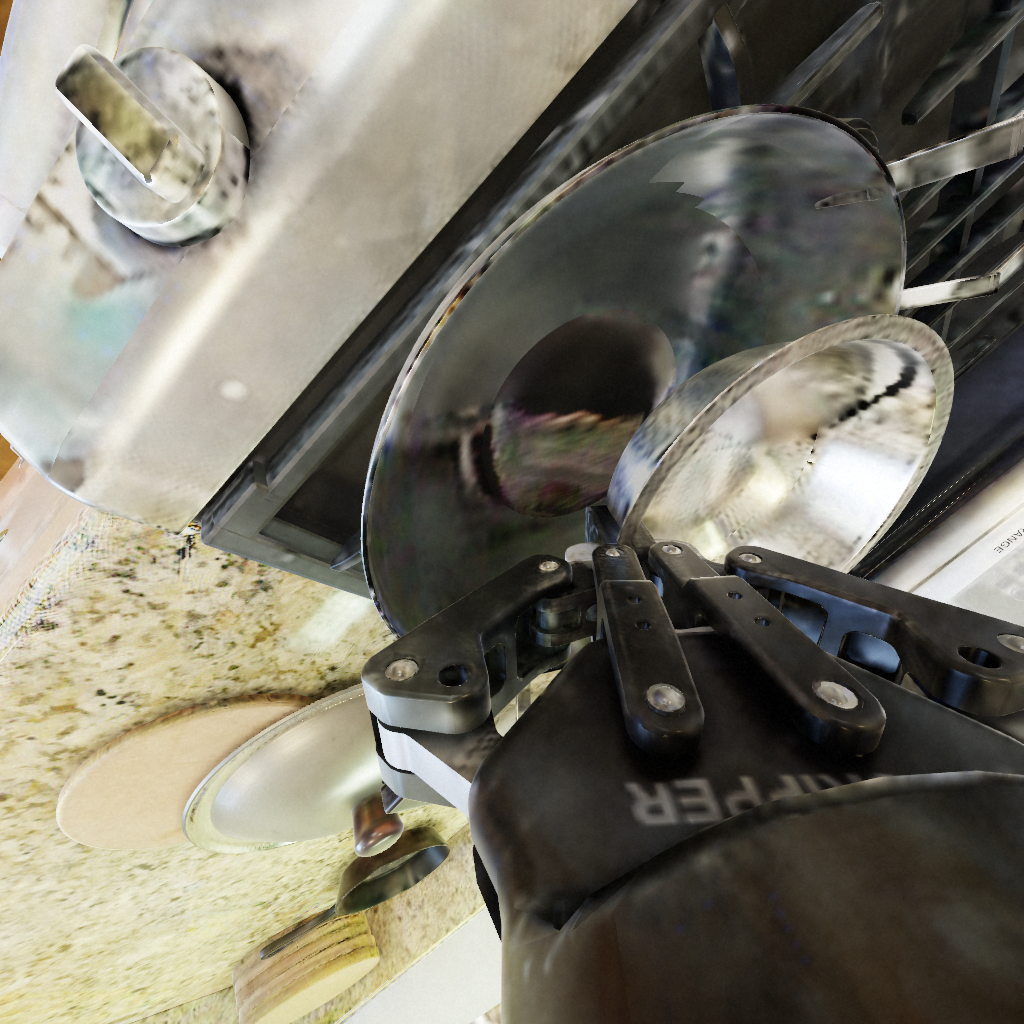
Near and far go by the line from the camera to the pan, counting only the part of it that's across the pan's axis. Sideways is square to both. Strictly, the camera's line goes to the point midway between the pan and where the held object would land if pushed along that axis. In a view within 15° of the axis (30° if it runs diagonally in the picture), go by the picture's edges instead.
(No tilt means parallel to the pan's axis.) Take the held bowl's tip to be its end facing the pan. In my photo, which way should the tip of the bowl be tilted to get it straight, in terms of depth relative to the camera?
Toward the camera
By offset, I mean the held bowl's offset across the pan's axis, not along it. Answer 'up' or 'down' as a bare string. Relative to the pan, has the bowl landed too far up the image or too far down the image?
up
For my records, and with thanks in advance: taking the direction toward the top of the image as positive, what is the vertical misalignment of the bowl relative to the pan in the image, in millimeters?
+20 mm
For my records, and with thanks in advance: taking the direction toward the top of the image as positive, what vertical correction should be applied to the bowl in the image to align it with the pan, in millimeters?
-20 mm
